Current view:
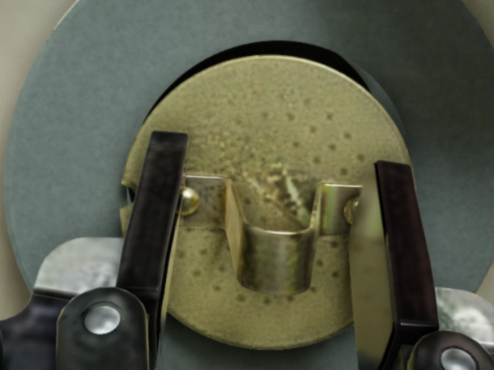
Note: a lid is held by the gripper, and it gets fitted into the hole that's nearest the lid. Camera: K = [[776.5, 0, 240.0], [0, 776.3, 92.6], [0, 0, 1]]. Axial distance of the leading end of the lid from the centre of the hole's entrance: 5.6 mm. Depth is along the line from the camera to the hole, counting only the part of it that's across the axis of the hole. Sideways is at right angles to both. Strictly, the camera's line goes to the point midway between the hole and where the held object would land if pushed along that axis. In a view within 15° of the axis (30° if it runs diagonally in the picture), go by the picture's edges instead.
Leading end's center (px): (269, 202)
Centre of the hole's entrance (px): (274, 185)
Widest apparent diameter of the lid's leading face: 294 px
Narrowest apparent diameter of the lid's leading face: 289 px
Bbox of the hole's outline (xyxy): [127, 40, 411, 319]
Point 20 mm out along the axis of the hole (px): (295, 221)
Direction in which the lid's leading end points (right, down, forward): [-0.03, -0.09, 1.00]
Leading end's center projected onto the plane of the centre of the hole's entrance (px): (264, 193)
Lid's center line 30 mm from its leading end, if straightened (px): (305, 265)

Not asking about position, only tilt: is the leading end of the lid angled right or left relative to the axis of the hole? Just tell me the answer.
Right

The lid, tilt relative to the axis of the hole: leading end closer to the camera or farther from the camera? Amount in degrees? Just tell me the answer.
Farther, 9°
